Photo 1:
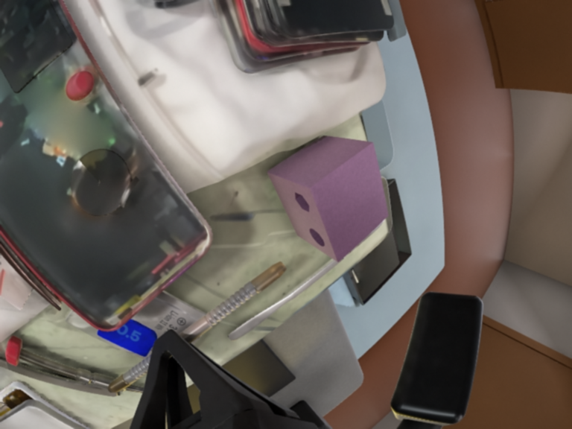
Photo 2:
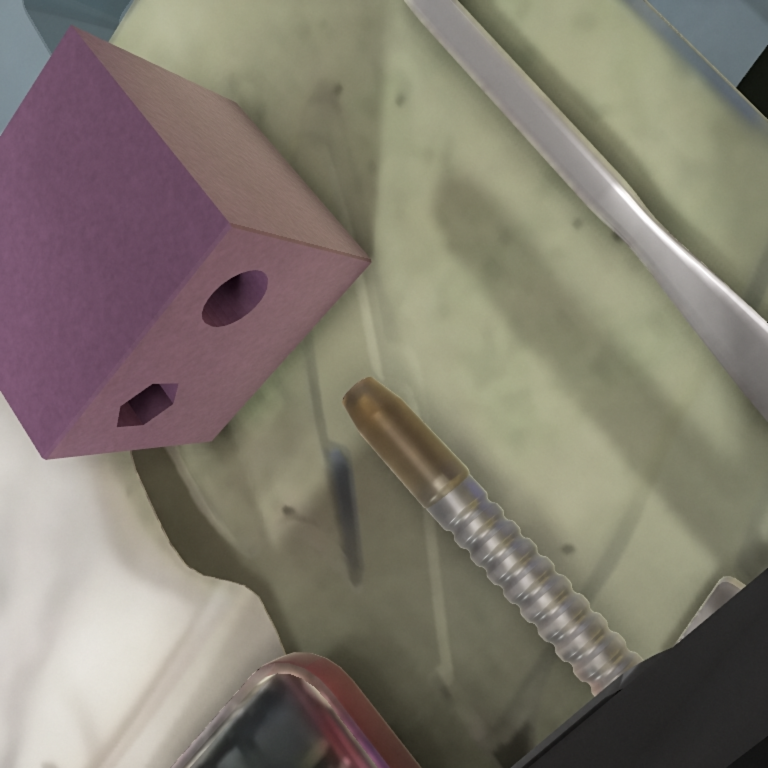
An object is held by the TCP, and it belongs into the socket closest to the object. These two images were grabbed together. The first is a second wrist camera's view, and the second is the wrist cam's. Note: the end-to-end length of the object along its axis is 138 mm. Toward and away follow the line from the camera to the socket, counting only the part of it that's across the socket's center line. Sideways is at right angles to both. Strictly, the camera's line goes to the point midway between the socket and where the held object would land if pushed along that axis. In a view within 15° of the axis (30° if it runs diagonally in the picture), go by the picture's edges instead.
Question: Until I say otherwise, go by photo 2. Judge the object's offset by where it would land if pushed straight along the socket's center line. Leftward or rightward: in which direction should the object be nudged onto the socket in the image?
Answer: Leftward

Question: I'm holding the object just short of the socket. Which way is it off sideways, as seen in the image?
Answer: Right.

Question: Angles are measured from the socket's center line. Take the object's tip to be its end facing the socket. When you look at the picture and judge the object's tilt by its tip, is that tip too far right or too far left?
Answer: The tip is too far left.

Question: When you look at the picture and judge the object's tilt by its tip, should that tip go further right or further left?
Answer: The tip should go further right.

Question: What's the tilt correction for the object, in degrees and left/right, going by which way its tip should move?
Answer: 4° right

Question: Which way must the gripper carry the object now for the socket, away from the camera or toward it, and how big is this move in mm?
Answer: Toward the camera, 2 mm.

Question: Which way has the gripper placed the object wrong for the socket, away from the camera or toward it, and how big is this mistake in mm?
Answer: Away from the camera, 2 mm.

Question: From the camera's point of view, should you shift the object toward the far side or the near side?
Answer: The near side
